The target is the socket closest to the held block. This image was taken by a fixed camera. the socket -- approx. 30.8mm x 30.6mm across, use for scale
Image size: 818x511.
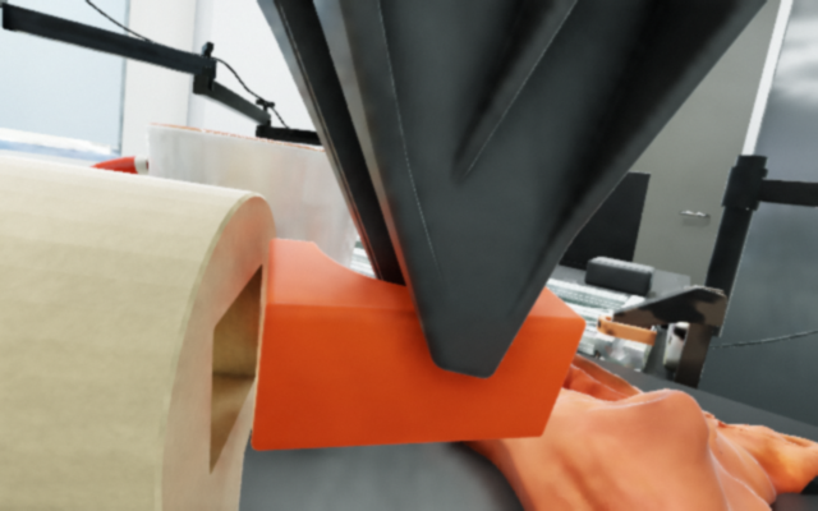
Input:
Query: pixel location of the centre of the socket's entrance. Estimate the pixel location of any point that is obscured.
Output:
[239, 358]
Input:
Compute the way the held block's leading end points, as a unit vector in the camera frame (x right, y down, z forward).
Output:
[-0.94, -0.09, -0.32]
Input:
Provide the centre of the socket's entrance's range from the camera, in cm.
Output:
9.8 cm
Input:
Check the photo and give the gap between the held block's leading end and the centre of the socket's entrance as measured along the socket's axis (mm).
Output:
4.7
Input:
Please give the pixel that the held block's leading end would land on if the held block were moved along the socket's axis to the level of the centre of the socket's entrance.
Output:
[235, 332]
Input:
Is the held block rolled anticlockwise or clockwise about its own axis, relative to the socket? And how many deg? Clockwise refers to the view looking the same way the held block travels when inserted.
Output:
2° anticlockwise
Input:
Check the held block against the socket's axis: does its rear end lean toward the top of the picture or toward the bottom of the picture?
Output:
Up
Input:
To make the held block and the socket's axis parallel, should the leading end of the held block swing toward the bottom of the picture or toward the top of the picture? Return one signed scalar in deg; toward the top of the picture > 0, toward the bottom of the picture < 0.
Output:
5
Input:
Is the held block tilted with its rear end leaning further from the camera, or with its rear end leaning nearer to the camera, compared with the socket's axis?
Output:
Further
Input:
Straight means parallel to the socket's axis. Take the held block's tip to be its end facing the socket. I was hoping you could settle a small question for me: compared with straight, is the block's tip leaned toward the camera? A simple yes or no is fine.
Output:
Yes
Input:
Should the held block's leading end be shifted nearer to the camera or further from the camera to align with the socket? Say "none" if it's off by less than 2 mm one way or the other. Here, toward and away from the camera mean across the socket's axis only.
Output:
Further
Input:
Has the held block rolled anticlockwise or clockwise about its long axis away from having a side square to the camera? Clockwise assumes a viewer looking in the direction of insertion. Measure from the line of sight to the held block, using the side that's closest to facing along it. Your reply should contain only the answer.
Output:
Anticlockwise
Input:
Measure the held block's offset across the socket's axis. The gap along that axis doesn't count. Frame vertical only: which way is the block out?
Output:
Toward the top
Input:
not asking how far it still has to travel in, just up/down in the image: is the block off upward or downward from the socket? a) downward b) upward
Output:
b
